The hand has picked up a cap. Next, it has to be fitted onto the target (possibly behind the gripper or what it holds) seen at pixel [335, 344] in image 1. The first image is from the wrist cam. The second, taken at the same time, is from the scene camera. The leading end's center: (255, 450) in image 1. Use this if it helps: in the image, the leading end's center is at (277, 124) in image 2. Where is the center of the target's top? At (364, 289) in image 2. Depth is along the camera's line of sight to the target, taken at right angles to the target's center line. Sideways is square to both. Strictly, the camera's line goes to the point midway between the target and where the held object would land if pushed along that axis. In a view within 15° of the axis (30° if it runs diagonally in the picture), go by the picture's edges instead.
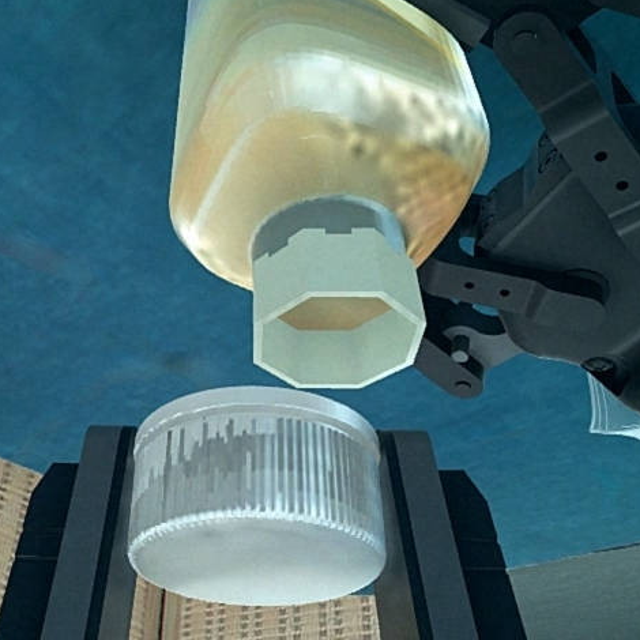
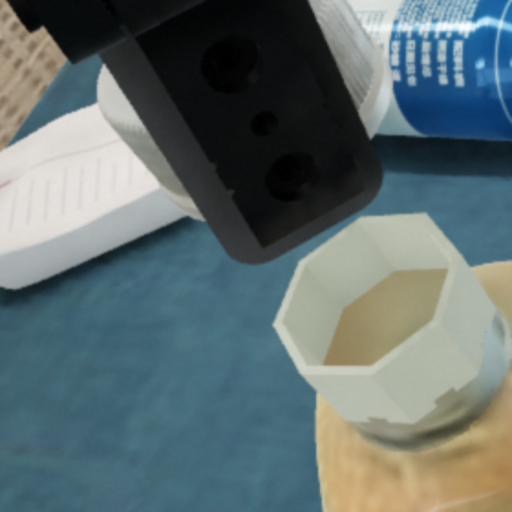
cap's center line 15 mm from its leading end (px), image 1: (255, 548)
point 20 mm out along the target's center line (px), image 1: (344, 446)
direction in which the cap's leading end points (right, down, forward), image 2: [0.35, 0.61, 0.71]
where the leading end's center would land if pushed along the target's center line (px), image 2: (352, 222)
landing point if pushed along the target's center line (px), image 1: (254, 328)
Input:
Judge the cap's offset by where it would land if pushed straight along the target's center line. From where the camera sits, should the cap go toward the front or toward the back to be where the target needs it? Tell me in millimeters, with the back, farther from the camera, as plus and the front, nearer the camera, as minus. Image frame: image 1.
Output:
+5.7 mm
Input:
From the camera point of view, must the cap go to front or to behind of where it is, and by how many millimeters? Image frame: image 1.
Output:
To behind, 5.7 mm
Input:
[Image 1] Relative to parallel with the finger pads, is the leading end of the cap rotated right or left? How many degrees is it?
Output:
0°
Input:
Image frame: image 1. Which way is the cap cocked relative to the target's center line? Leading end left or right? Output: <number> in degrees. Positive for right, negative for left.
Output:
0
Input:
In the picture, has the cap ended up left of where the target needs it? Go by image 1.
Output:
Yes
